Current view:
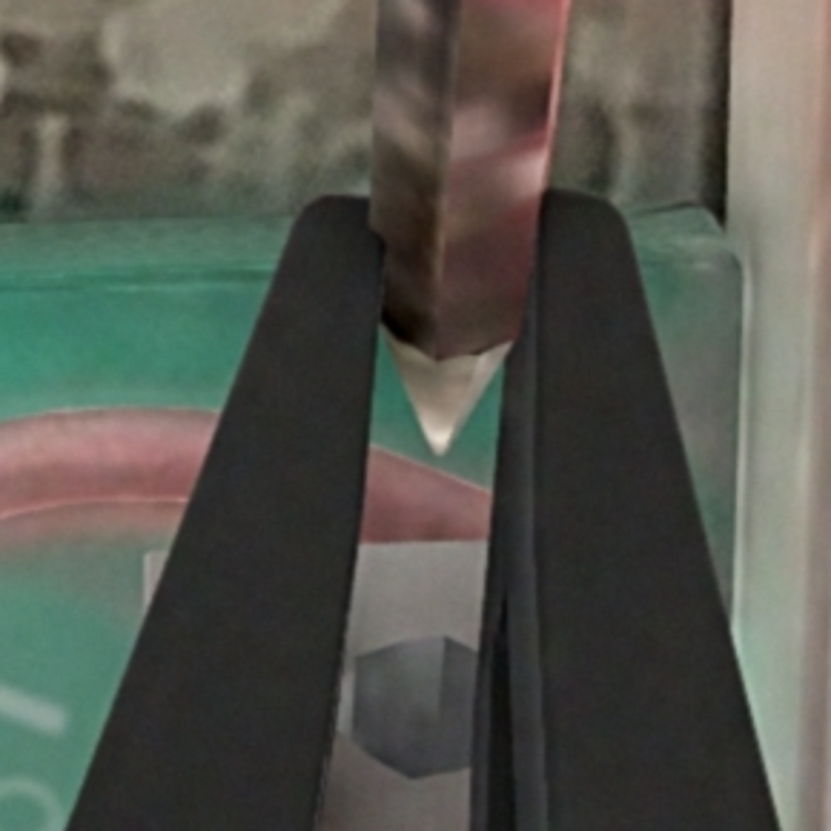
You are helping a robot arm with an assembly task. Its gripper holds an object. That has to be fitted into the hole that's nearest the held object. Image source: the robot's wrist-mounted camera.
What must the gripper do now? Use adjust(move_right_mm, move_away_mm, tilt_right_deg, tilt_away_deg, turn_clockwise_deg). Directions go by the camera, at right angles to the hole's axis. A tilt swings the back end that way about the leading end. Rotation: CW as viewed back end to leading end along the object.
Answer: adjust(0.5, -2.5, 0, 14, 0)
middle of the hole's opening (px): (428, 705)
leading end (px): (439, 447)
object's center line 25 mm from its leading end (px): (469, 80)
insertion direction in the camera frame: [-0.11, 0.81, 0.57]
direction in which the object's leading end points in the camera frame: [-0.11, 0.65, 0.75]
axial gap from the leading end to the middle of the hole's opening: 14 mm
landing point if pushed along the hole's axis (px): (421, 664)
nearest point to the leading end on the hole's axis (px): (447, 486)
